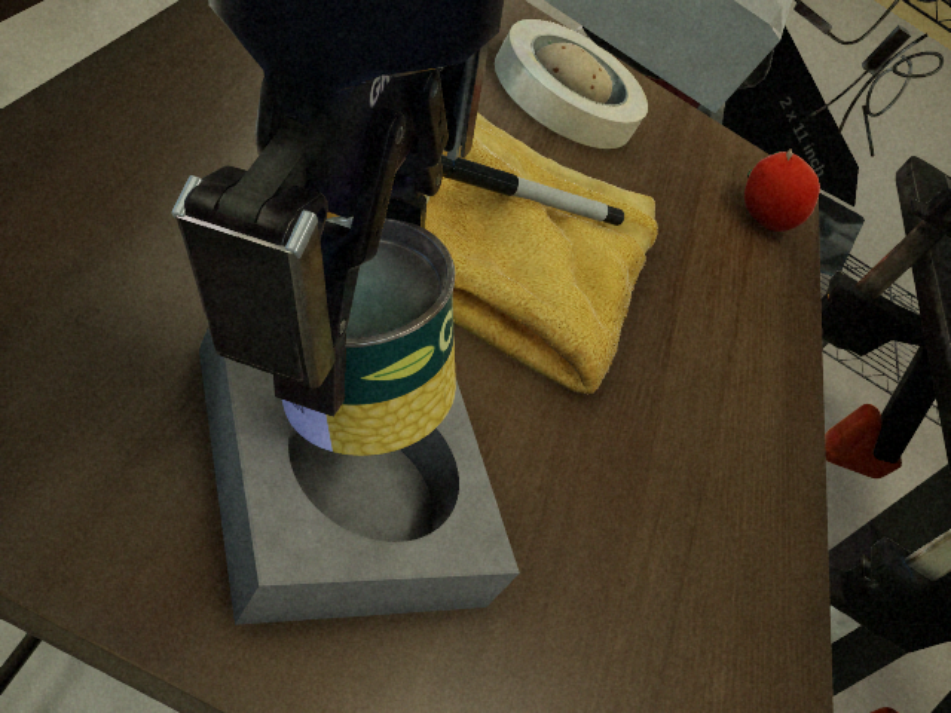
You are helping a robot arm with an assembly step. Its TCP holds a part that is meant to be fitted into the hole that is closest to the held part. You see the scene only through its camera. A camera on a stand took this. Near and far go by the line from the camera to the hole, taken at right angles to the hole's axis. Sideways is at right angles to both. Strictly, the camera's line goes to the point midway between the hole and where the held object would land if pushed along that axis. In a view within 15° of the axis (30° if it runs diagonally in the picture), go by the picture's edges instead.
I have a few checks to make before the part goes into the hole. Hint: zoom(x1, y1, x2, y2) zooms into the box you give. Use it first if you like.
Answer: zoom(120, 190, 570, 640)
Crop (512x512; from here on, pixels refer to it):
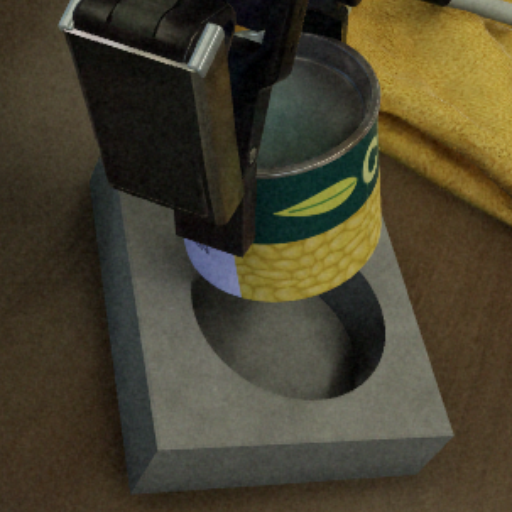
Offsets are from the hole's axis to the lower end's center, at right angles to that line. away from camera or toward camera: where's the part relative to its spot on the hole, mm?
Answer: away from camera, 14.4 mm
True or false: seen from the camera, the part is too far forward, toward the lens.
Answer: False
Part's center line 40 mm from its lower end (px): (271, 135)
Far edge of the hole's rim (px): (329, 245)
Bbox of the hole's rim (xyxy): [191, 225, 385, 400]
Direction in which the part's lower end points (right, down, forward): [0.01, 0.70, 0.71]
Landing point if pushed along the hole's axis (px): (266, 254)
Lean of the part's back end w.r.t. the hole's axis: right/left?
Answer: Left
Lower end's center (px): (283, 226)
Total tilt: 26°
